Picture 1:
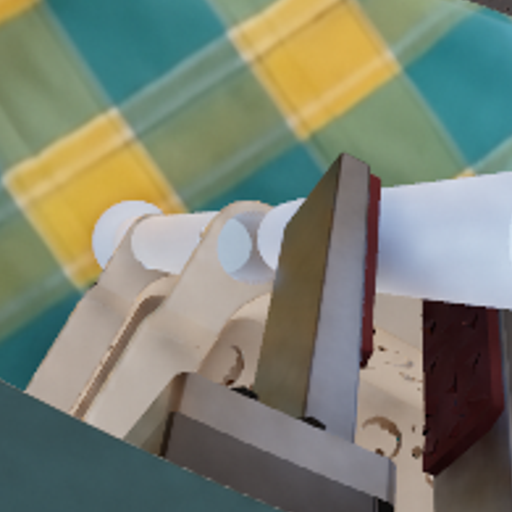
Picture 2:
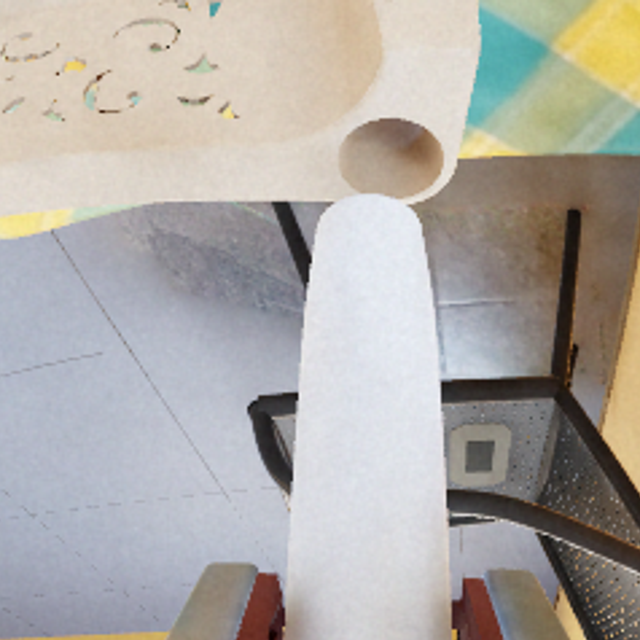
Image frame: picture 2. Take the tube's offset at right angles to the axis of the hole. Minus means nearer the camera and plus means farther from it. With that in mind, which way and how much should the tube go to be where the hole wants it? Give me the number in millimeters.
-4 mm

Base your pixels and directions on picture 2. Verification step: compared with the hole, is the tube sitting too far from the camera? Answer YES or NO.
YES

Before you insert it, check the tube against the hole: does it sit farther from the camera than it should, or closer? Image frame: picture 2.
Farther

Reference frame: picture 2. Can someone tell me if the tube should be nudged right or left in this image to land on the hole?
It should be nudged right.

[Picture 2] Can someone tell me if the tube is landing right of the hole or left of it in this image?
It's landing left of it.
